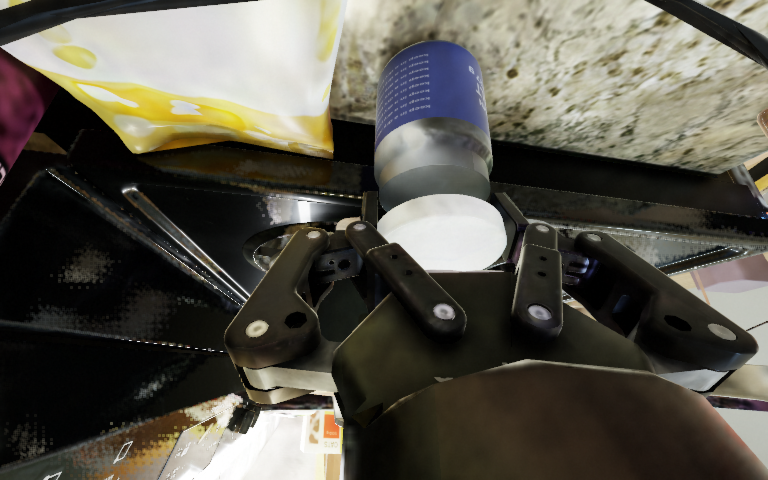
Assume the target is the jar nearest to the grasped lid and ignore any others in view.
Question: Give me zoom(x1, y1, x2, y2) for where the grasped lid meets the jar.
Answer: zoom(330, 100, 550, 320)
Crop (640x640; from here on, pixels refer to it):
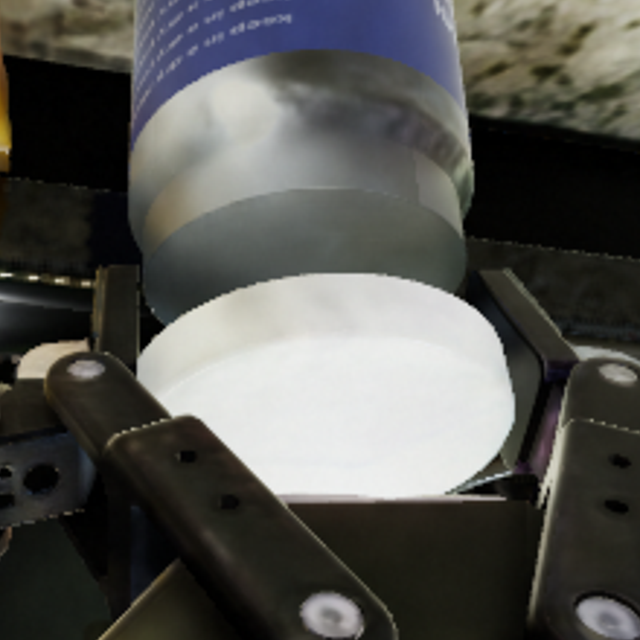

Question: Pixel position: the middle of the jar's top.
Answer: [300, 289]

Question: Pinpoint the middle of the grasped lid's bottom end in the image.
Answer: [310, 395]

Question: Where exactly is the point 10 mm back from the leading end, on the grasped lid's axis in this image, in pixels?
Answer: [316, 443]

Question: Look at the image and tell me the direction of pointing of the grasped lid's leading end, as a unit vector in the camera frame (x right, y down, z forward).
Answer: [-0.01, -0.84, 0.54]

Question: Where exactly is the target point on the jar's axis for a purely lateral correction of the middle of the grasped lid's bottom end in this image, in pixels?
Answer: [306, 385]

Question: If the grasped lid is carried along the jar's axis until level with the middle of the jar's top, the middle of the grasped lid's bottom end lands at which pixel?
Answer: [304, 301]

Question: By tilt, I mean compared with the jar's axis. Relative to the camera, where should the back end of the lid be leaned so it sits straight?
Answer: Away from the camera

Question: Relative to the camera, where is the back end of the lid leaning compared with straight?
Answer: Toward the camera

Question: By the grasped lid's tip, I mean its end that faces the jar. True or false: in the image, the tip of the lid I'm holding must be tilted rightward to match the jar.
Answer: True

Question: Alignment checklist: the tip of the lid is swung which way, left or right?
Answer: left

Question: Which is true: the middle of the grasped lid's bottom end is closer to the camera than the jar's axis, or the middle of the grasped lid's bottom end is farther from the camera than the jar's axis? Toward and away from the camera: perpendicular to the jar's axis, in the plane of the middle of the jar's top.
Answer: farther
